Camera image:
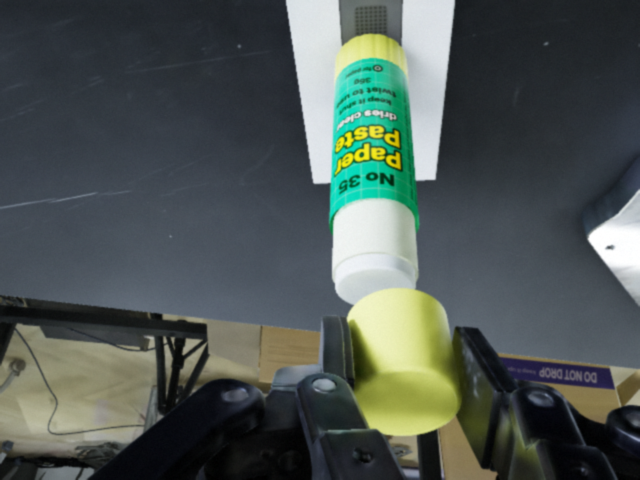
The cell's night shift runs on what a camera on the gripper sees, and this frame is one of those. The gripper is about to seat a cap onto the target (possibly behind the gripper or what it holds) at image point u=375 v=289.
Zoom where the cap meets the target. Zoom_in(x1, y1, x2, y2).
zoom_in(200, 170, 460, 430)
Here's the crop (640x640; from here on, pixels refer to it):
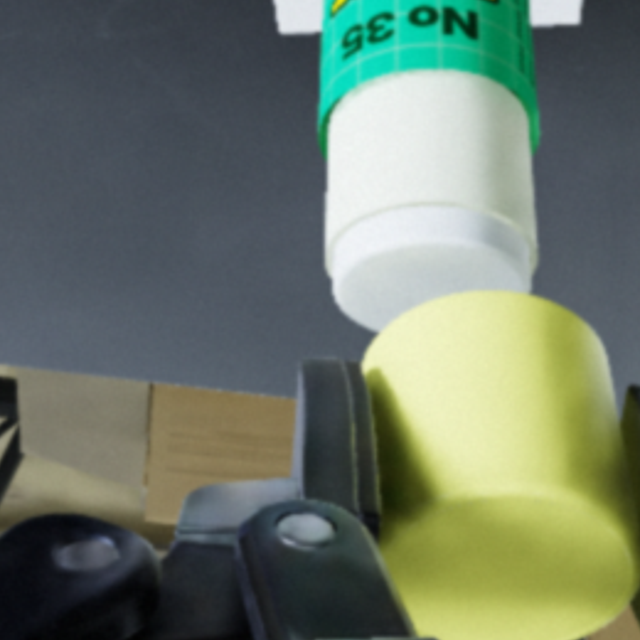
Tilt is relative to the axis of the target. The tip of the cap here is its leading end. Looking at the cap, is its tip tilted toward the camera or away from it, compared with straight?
away
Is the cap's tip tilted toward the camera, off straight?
No.
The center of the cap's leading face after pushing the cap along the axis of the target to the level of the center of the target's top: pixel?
(480, 307)
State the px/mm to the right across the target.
8.0
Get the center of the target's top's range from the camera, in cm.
17.9 cm
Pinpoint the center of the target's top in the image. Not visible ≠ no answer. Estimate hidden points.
(431, 295)
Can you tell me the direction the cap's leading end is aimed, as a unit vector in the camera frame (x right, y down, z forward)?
[0.03, -0.62, 0.78]
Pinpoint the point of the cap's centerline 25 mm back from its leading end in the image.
(500, 548)
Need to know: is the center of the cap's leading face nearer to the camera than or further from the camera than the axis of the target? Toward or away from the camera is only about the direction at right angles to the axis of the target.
further
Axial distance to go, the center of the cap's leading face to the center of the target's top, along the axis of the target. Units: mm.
10.1 mm
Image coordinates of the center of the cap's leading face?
(483, 379)
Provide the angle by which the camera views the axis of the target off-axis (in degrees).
59°
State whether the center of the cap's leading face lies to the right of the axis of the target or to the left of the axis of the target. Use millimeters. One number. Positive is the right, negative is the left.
6.1
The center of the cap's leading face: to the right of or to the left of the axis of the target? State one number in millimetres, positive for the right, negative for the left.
6.1
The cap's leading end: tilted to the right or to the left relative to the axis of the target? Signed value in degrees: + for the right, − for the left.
-2
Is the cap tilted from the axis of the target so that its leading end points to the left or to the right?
left
